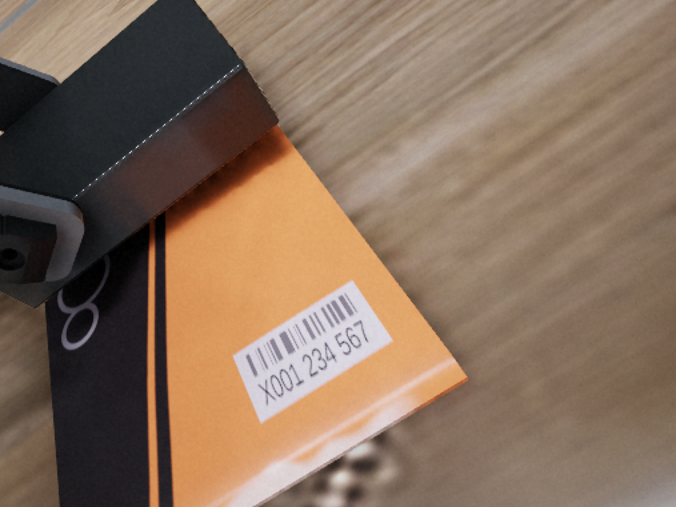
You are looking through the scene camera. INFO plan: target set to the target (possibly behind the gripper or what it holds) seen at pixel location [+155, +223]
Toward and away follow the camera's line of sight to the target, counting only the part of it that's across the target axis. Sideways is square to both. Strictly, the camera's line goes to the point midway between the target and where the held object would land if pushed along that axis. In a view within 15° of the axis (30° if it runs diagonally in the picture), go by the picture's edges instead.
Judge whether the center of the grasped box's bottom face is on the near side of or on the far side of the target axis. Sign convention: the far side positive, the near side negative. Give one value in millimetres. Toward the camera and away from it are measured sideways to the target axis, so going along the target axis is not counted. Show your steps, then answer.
Leading end at (132,159), target at (155,223)
Gap along the axis ≈ 6.8 mm
Pushed straight on, it lands at (146,173)
Its miss has a component of 41.6 px to the far side
Scale that way ≈ 1.76 px/mm
Offset = 41.6 / 1.76 = 23.6 mm
=> 23.6
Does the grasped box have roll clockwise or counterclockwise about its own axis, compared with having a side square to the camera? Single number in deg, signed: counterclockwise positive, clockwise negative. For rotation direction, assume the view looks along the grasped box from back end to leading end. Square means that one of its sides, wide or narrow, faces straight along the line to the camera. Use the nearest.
-15
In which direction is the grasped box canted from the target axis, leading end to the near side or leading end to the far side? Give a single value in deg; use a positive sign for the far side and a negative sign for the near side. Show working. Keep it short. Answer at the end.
Leading end at (132,159)
10 mm back along its center line: (109,136)
If it were straight, that would be at (109,136)
The difference has a component of 0.2 px to the far side
At about 1.51 px/mm, that's 0.2 / 1.51 = 0.1 mm
Its back end leans asin(0.1 / 10) = 1° that way, so its leading end points to the near side
=> -1
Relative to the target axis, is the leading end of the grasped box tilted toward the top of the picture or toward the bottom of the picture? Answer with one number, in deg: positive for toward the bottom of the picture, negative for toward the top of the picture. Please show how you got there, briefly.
Leading end at (132,159)
10 mm back along its center line: (109,136)
If it were straight, that would be at (109,136)
The difference has a component of 0.6 px toward the bottom of the picture
At about 3.31 px/mm, that's 0.6 / 3.31 = 0.2 mm
Its back end leans asin(0.2 / 10) = 1° that way, so its leading end points toward the top of the picture
=> -1
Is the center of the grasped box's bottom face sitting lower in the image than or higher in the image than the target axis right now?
Higher
